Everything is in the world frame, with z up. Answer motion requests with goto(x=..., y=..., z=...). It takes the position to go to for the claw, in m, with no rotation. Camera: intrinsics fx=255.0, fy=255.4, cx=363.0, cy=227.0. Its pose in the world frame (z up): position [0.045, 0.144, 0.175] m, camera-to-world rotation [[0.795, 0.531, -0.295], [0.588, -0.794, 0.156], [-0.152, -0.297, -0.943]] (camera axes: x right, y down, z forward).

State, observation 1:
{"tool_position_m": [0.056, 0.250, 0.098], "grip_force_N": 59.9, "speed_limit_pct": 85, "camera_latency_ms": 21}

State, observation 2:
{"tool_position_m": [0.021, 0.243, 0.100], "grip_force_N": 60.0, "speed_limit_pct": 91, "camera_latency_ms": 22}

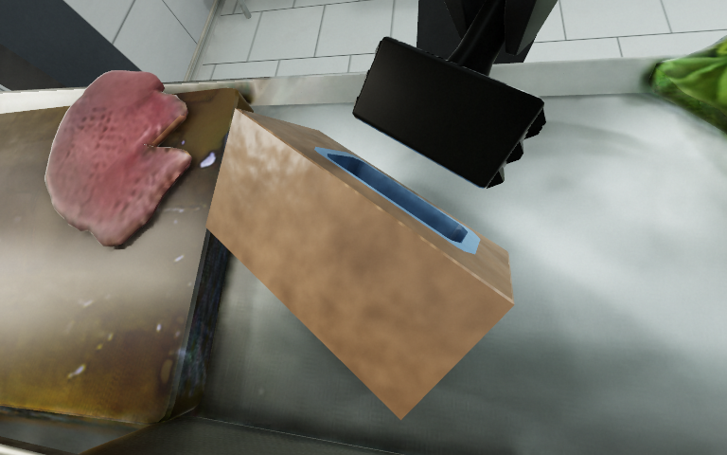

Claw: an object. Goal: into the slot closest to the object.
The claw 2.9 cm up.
goto(x=0.021, y=0.243, z=0.129)
